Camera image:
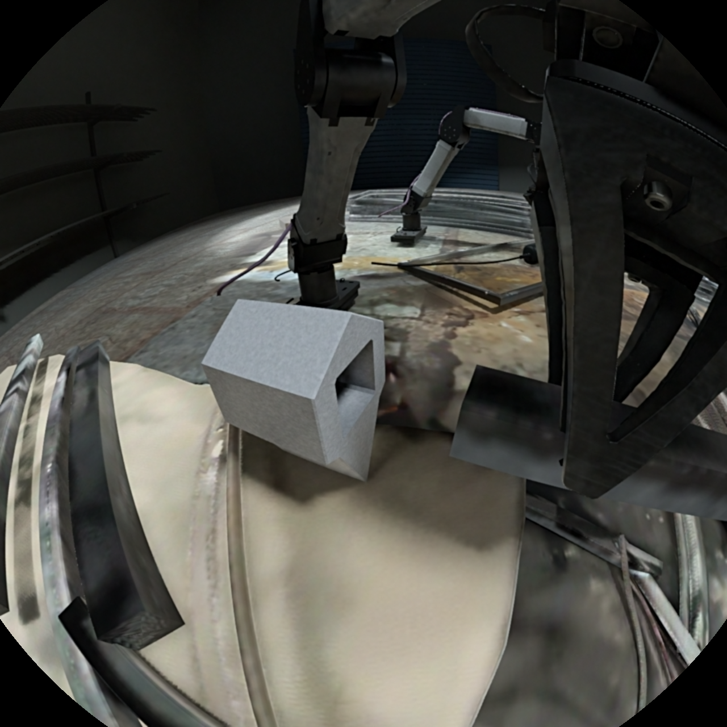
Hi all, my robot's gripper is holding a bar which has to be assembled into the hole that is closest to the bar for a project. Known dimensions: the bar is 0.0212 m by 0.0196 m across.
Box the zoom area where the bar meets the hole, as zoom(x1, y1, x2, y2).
zoom(230, 200, 550, 520)
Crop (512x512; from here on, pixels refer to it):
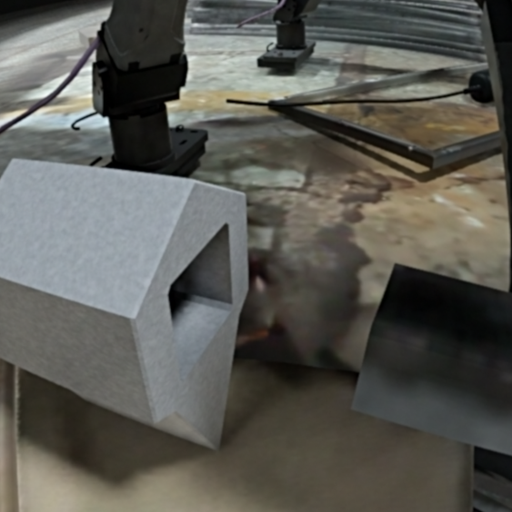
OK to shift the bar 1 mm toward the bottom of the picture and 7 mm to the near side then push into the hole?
Not yet. Swing the bar's tail end 3° toward the top of the picture, pivoting on its leading end. Then make that move, and slide it straight in.
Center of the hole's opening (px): [205, 300]
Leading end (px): [374, 335]
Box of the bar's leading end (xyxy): [350, 260, 395, 412]
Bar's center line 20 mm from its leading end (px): [480, 364]
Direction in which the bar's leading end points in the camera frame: [-0.88, -0.24, 0.41]
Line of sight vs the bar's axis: 86°
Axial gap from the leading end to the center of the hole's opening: 30 mm
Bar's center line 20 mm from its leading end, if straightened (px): [481, 358]
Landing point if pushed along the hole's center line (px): [219, 298]
